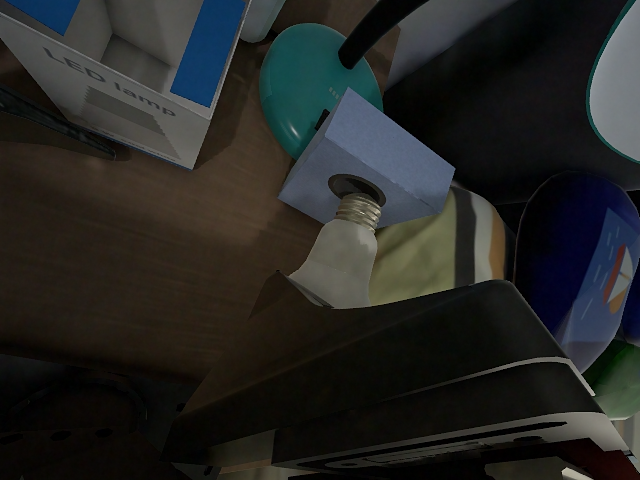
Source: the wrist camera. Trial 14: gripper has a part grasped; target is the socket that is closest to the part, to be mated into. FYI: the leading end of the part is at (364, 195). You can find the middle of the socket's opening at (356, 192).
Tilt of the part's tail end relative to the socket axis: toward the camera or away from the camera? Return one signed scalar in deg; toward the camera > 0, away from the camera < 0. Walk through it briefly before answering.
If it were straight, the part would be seen about 63° from end-on
It's seen about 69° from end-on
Its tail end leans 69 - 63 = 6° away from the camera, so its leading end points toward the camera
Answer: -6

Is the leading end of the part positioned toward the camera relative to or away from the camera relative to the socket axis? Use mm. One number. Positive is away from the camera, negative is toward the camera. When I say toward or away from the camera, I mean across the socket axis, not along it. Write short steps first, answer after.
Leading end at (364, 195), socket at (356, 192)
Gap along the axis ≈ 1.0 mm
Pushed straight in, it lands at (365, 194)
Its miss has a component of 1.8 px toward the camera
Scale that way ≈ 0.76 px/mm
Offset = 1.8 / 0.76 = 2.4 mm
Answer: -2.4

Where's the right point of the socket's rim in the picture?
(379, 201)

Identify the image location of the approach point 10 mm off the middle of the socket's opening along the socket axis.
(350, 206)

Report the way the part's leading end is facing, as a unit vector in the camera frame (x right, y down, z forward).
[0.36, -0.92, 0.14]
